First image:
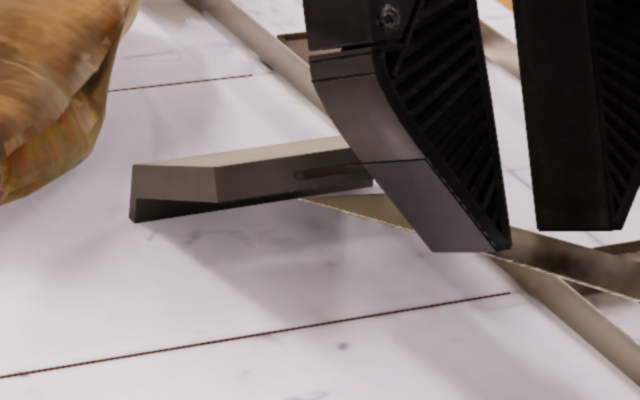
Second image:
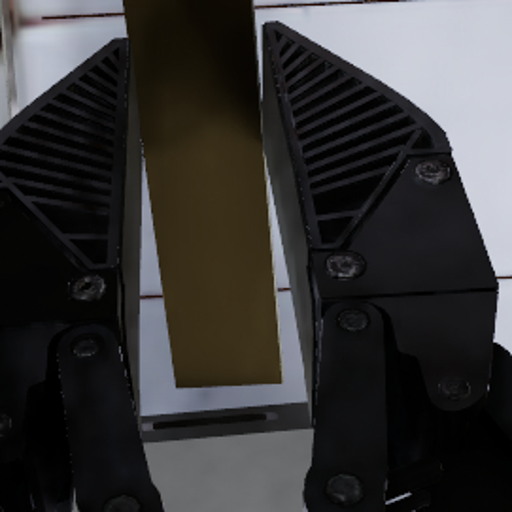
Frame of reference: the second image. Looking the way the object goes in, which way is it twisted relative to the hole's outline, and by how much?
Clockwise, 5°

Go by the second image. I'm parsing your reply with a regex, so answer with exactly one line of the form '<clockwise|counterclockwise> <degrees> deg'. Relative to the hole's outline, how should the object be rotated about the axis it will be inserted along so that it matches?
counterclockwise 5 deg

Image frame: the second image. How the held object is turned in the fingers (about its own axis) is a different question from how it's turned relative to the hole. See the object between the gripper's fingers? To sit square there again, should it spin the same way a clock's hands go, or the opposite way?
It should spin the opposite way to a clock's hands, by 5°.

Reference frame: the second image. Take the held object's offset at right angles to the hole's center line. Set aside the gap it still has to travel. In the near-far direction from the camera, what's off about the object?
It's too far from the camera.

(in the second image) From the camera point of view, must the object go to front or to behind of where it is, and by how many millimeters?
To front, 5.8 mm

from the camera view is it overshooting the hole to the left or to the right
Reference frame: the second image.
to the right

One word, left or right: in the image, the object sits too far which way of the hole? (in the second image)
right

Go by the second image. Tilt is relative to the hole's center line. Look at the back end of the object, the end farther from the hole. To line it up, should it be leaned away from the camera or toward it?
Toward it

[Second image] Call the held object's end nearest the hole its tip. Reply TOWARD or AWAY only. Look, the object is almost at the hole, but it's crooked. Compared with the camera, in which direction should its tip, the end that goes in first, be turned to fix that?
AWAY
